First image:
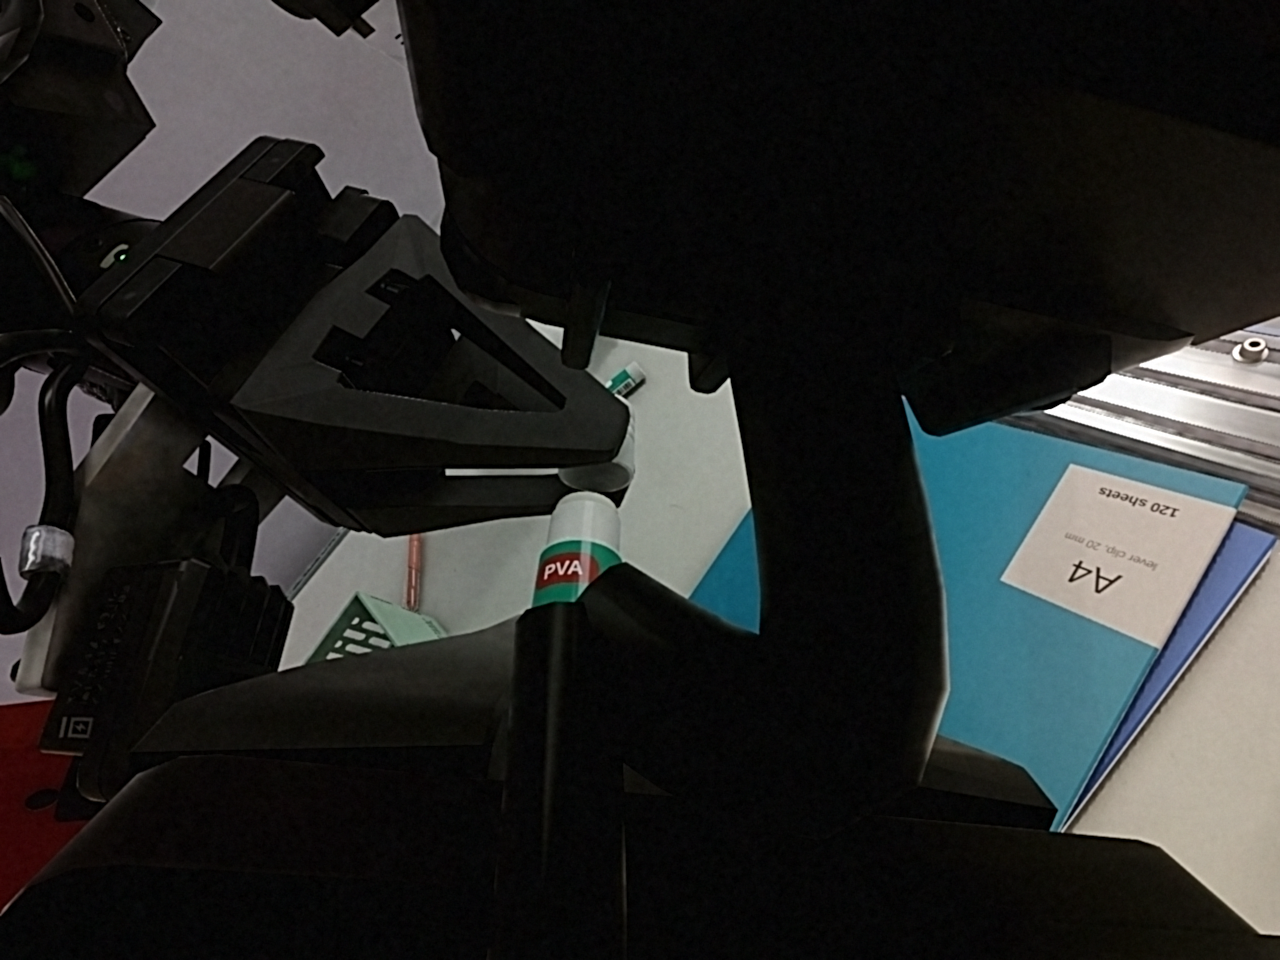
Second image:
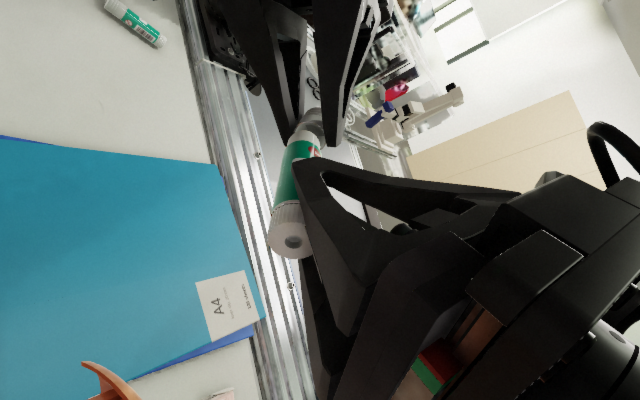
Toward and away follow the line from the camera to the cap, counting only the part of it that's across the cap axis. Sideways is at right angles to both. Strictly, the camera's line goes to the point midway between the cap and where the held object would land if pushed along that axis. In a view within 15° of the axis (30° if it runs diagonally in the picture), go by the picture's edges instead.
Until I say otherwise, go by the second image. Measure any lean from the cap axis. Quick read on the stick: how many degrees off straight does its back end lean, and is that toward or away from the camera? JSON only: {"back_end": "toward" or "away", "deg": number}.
{"back_end": "toward", "deg": 8.8}

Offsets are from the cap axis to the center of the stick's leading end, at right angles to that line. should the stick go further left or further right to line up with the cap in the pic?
further right

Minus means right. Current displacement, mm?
1.2 mm

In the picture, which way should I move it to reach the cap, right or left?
right

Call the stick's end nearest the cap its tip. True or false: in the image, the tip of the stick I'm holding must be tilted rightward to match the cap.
True

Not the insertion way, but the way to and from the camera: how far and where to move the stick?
1.3 mm farther from the camera

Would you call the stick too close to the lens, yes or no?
Yes

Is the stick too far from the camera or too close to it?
Too close to the camera, by 1.3 mm.
